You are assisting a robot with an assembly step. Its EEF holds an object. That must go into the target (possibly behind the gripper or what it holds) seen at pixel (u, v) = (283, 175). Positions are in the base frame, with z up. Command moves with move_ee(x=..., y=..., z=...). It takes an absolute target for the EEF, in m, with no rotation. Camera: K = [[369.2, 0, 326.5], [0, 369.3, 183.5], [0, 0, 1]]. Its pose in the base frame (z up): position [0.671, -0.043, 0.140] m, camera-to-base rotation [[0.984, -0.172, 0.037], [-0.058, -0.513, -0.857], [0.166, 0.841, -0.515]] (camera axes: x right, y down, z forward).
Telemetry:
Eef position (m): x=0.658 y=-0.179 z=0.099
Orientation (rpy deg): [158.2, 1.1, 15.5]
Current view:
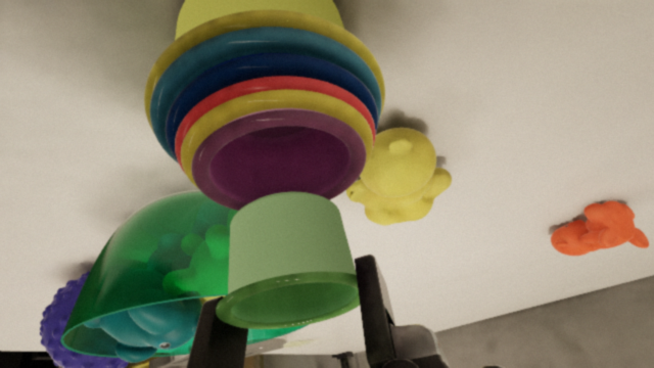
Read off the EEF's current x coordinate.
0.658

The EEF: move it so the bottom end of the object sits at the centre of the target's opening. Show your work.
Now at x=0.658 y=-0.179 z=0.099
Move by x=0.004 y=0.030 z=-0.002
x: 0.658 + 0.004 = 0.662
y: -0.179 + 0.030 = -0.149
z: 0.099 - 0.002 = 0.097
Final answer: move_ee(x=0.662, y=-0.149, z=0.097)

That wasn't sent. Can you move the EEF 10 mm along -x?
move_ee(x=0.648, y=-0.179, z=0.099)
